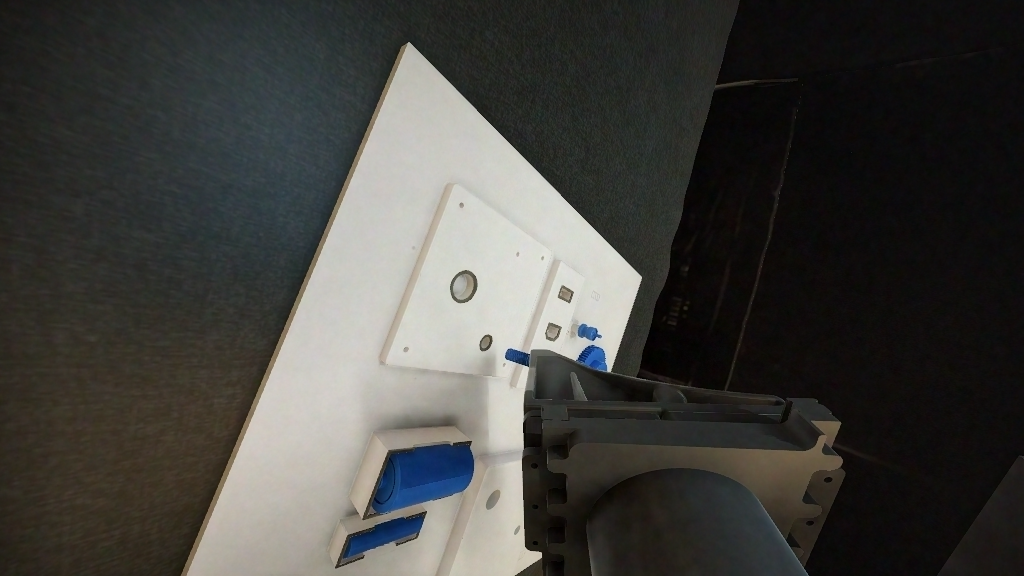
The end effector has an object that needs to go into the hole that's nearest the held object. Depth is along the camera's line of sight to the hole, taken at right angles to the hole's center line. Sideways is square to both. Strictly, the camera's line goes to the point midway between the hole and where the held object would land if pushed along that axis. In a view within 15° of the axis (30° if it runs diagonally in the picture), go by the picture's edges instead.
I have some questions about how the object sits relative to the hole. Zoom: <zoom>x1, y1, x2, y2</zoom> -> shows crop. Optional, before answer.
<zoom>480, 280, 580, 380</zoom>
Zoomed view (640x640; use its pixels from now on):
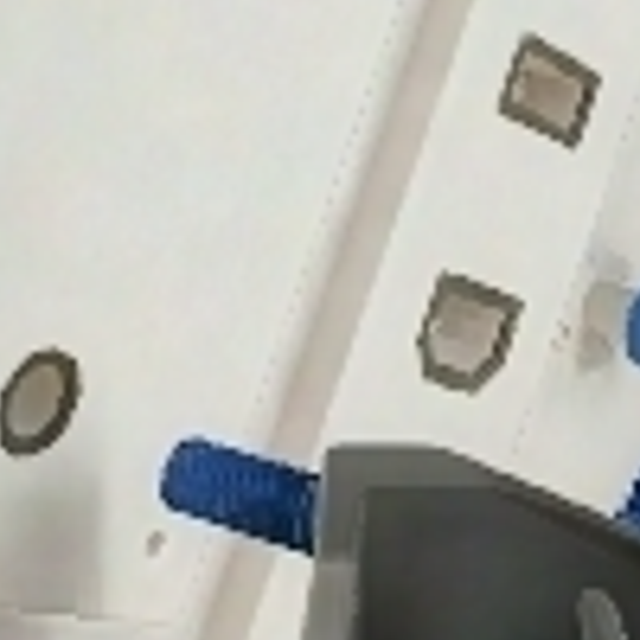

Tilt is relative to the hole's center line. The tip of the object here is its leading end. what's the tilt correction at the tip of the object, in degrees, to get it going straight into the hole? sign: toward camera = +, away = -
-9°

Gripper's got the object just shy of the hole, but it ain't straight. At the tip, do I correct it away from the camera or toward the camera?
Away

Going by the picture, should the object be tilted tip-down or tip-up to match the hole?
tip-up

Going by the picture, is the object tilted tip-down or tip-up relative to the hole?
tip-down

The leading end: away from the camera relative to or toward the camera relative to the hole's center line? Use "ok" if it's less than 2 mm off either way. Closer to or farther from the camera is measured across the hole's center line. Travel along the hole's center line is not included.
ok
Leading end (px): [181, 472]
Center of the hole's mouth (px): [38, 402]
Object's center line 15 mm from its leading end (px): [304, 512]
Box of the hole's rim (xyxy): [8, 364, 67, 440]
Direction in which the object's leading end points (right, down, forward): [-0.84, -0.16, 0.52]
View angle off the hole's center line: 48°
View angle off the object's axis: 61°

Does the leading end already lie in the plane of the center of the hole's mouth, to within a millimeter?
No
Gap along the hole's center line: 23 mm
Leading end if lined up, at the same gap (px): [181, 472]
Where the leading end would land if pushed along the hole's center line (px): [39, 402]
